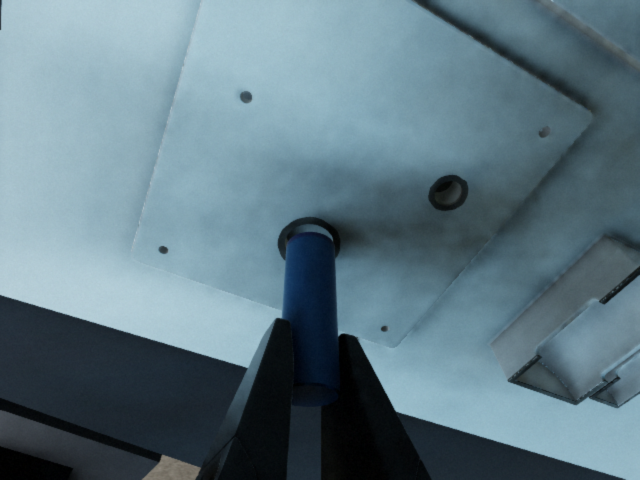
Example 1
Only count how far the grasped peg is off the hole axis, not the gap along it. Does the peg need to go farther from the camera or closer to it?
Farther from the camera, by 2.8 mm.
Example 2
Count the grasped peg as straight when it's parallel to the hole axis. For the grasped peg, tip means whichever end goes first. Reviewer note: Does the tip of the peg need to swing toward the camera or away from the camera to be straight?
The tip needs to swing 16° away from the camera.
